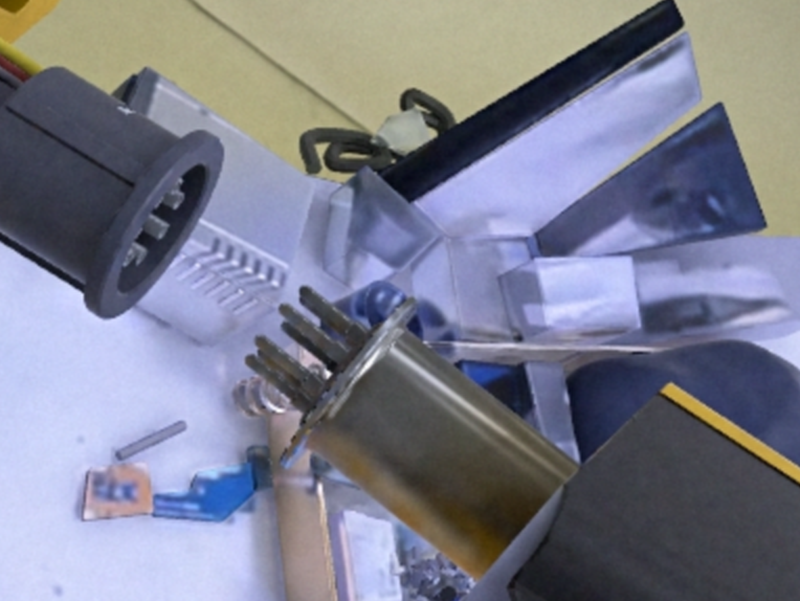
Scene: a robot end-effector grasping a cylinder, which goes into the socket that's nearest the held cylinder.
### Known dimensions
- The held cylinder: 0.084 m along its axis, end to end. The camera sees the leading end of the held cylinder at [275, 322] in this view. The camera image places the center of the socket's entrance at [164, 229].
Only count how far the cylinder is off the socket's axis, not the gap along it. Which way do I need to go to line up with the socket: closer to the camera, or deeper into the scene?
Deeper into the scene.
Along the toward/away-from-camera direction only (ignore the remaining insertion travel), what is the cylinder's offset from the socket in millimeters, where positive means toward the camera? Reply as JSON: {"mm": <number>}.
{"mm": 2}
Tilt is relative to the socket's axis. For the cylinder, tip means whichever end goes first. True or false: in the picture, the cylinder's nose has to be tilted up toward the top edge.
False
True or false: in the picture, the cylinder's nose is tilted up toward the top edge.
True
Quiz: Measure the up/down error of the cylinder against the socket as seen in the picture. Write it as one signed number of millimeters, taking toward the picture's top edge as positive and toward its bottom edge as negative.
-3 mm
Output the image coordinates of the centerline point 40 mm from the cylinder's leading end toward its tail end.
[505, 503]
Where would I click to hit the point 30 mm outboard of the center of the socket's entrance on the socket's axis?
[346, 342]
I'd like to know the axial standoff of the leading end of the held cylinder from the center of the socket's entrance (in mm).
20 mm
